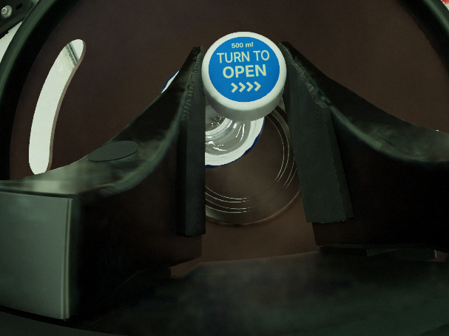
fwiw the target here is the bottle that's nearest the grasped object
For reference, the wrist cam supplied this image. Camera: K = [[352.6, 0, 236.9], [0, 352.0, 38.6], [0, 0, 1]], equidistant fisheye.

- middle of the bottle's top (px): (202, 106)
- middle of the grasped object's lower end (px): (243, 83)
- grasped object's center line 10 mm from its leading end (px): (243, 73)
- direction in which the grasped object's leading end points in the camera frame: [0.01, 0.46, 0.89]

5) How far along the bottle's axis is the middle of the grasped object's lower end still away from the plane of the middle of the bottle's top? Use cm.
Unclear when looking along the axis: probably 1.1 to 2.7 cm. A look from the side would help.
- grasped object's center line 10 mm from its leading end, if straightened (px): (244, 78)
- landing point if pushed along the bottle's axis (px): (242, 88)

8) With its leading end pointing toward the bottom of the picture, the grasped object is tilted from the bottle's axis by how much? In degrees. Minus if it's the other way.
10.8

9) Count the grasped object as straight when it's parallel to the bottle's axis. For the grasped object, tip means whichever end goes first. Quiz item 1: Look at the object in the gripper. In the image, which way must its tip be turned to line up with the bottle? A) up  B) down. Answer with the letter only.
A

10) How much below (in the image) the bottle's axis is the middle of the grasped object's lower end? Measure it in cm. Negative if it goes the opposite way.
-0.8

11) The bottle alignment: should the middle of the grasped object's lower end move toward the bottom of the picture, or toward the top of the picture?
down

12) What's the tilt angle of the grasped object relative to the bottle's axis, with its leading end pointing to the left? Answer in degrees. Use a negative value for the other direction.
-1.0

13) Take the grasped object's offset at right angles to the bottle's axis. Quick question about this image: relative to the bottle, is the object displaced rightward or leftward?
It's displaced rightward.
